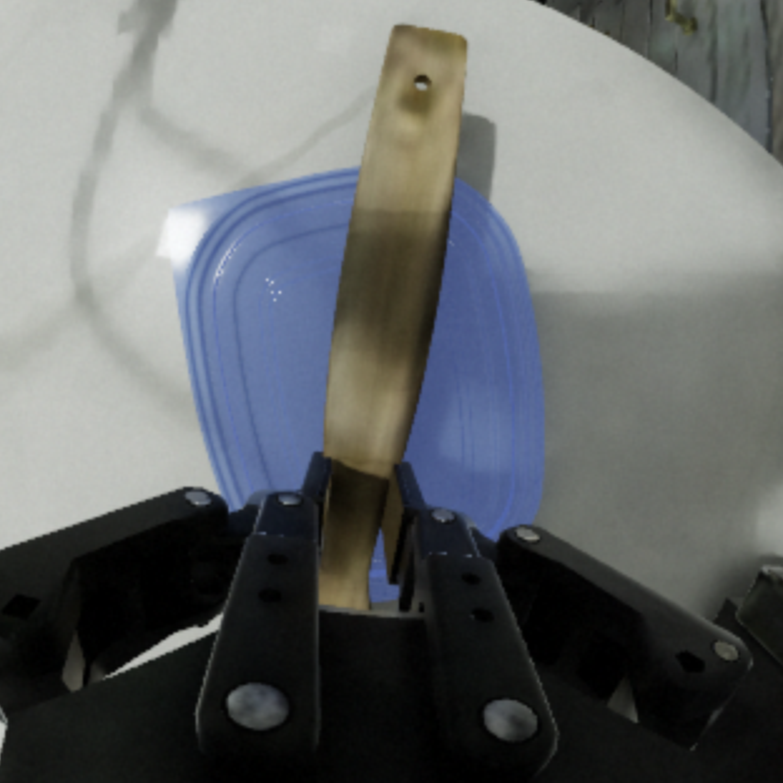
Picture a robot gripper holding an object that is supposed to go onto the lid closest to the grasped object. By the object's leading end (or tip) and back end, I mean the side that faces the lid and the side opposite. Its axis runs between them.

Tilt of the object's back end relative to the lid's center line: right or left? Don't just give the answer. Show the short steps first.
Leading end at (345, 467)
10 mm back along its center line: (344, 481)
If it were straight, that would be at (345, 479)
The difference has a component of 1.0 px left
At about 3.48 px/mm, that's 1.0 / 3.48 = 0.3 mm
Its back end leans asin(0.3 / 10) = 2° that way, so its leading end points right
Final answer: left
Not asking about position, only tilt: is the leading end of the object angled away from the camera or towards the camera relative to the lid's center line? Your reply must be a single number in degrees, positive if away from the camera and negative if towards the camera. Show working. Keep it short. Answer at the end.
If it were straight, the object would be seen about 20° from end-on
It's seen about 25° from end-on
Its back end leans 25 - 20 = 5° away from the camera, so its leading end points towards the camera
Final answer: -5
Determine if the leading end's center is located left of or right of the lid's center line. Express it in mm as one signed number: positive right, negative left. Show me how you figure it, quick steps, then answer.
Leading end at (345, 467), lid at (372, 404)
Gap along the axis ≈ 17.8 mm
Pushed straight on, it lands at (346, 449)
Its miss has a component of 29.0 px left
Scale that way ≈ 2.93 px/mm
Offset = 29.0 / 2.93 = 9.9 mm
Final answer: -9.9
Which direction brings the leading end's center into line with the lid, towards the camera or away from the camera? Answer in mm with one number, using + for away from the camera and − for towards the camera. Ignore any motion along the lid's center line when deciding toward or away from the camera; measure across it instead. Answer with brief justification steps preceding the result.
Leading end at (345, 467), lid at (372, 404)
Gap along the axis ≈ 17.8 mm
Pushed straight on, it lands at (346, 449)
Its miss has a component of 42.6 px away from the camera
Scale that way ≈ 2.83 px/mm
Offset = 42.6 / 2.83 = 15.1 mm
Final answer: -15.1
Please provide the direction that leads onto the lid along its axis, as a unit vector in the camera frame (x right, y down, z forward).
[-0.05, -0.26, 0.96]
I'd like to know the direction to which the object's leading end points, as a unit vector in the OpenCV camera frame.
[-0.02, -0.35, 0.94]
